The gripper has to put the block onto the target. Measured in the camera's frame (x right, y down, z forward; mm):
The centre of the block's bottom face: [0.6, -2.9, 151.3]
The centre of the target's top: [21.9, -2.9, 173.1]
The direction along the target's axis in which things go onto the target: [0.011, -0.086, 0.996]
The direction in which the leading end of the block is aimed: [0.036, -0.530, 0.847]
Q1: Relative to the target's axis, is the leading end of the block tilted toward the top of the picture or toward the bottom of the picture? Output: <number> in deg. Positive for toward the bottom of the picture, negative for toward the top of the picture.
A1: -27

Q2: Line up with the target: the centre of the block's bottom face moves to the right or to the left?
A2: right

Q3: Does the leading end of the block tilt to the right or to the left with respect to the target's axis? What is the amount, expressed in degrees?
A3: right, 1 deg

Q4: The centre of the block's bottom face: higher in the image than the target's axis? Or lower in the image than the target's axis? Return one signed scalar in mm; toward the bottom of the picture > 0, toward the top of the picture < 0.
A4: -1.9
